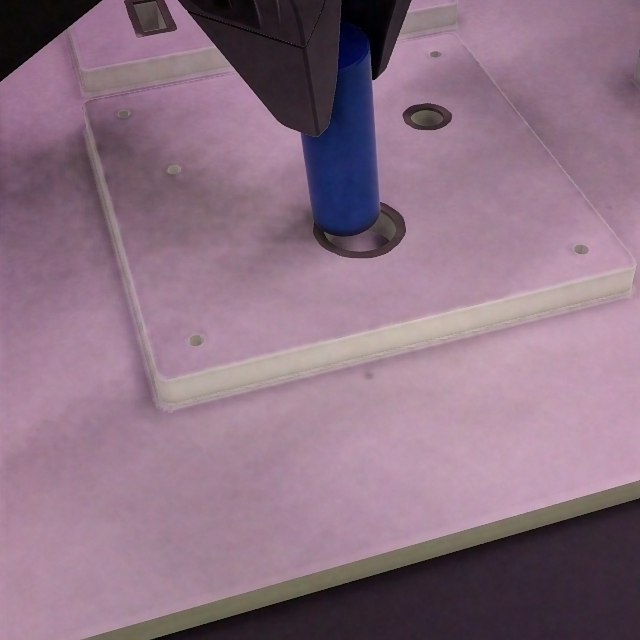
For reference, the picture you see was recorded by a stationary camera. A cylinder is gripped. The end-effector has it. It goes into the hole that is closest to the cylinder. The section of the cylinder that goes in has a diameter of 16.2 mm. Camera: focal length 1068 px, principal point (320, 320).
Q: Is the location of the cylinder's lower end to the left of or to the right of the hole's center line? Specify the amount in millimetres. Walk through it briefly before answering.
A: Lower end at (346, 211), hole at (359, 227)
Gap along the axis ≈ 3.1 mm
Pushed straight in, it lands at (346, 221)
Its miss has a component of 13.2 px left
Scale that way ≈ 4.22 px/mm
Offset = 13.2 / 4.22 = 3.1 mm
Answer: 3.1 mm left
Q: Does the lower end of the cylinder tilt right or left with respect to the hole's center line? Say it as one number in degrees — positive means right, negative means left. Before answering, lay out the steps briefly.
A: Lower end at (346, 211)
30 mm back along its center line: (335, 118)
If it were straight, that would be at (344, 103)
The difference has a component of 9.0 px left
At about 4.66 px/mm, that's 9.0 / 4.66 = 1.9 mm
Its top leans asin(1.9 / 30) = 4° that way, so its lower end points right
Answer: 4
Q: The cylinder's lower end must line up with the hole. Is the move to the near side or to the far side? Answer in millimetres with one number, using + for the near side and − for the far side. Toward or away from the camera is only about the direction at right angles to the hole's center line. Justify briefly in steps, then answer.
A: Lower end at (346, 211), hole at (359, 227)
Gap along the axis ≈ 3.1 mm
Pushed straight in, it lands at (346, 221)
Its miss has a component of 5.9 px to the far side
Scale that way ≈ 2.7 px/mm
Offset = 5.9 / 2.7 = 2.2 mm
Answer: 2.2
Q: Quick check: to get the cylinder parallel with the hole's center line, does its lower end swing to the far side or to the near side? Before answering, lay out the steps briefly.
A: Lower end at (346, 211)
30 mm back along its center line: (335, 118)
If it were straight, that would be at (344, 103)
The difference has a component of 13.5 px to the near side
At about 2.63 px/mm, that's 13.5 / 2.63 = 5.1 mm
Its top leans asin(5.1 / 30) = 10° that way, so its lower end points to the far side
Answer: near side
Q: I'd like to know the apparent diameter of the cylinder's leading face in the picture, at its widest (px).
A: 69
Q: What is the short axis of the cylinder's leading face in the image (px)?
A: 51
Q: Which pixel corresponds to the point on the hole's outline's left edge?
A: (323, 228)
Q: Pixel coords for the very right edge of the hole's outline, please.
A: (396, 227)
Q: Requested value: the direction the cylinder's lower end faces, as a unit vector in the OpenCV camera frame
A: [0.09, 0.58, 0.81]
